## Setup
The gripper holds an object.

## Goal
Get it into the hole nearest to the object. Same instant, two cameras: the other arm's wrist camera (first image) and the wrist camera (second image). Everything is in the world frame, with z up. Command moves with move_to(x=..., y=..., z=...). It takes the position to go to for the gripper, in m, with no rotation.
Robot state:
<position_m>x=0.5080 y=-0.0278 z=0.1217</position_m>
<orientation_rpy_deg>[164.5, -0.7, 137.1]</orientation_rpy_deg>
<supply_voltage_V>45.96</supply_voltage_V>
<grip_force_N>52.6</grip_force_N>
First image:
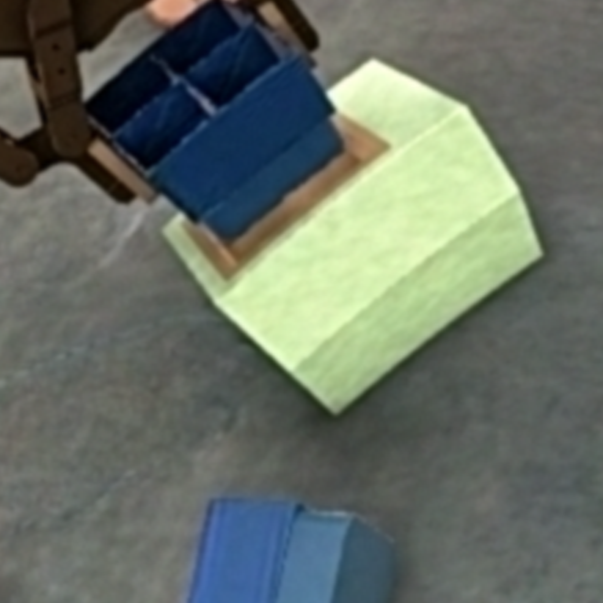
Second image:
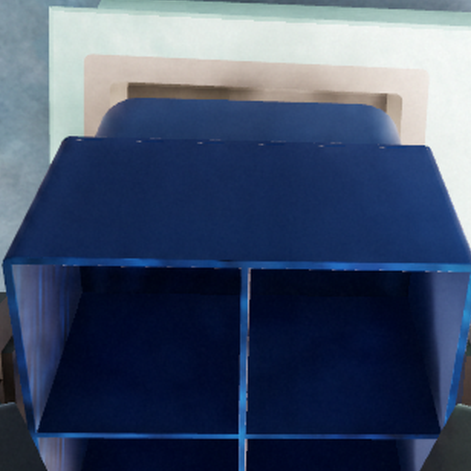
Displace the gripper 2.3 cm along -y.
move_to(x=0.5080, y=-0.0508, z=0.1217)
